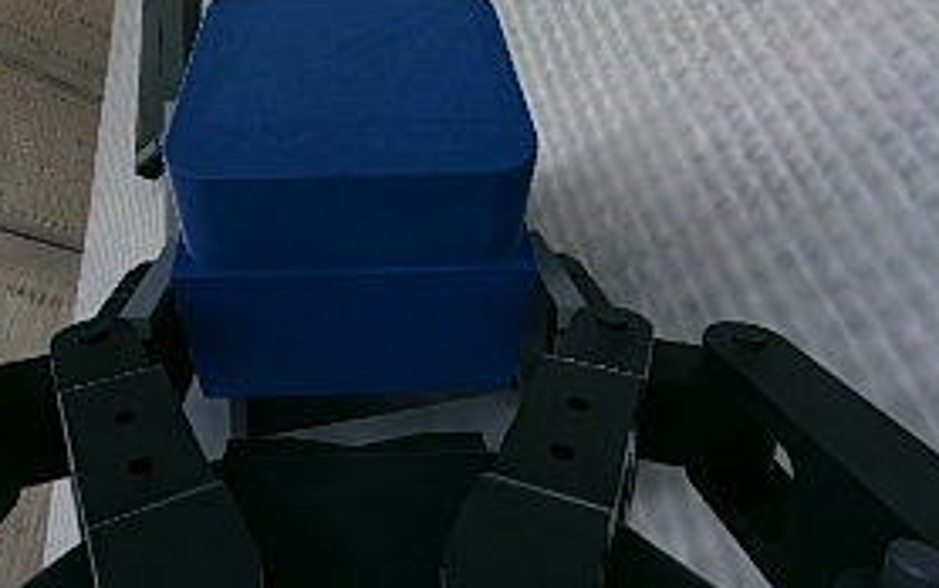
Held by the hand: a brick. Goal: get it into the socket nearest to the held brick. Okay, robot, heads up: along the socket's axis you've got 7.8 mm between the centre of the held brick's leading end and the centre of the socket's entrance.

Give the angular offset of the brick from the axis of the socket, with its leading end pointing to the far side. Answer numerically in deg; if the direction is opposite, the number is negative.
-9
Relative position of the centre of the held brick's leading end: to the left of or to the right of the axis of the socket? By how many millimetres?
right, 0.4 mm
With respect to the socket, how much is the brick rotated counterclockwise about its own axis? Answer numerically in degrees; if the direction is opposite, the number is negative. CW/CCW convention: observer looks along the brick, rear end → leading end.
-9
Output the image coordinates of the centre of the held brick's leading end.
[357, 274]
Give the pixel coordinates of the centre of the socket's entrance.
[355, 288]
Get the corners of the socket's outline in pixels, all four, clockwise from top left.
[218, 204], [448, 171], [519, 388], [231, 442]
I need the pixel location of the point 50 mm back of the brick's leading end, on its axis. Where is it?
[352, 103]
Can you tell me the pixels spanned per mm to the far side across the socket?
3.6
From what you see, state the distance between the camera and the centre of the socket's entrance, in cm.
17.8 cm
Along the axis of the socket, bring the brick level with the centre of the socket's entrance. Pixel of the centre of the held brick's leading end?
[357, 291]
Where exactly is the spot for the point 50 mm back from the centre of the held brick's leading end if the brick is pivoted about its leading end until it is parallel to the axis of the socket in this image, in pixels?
[354, 132]
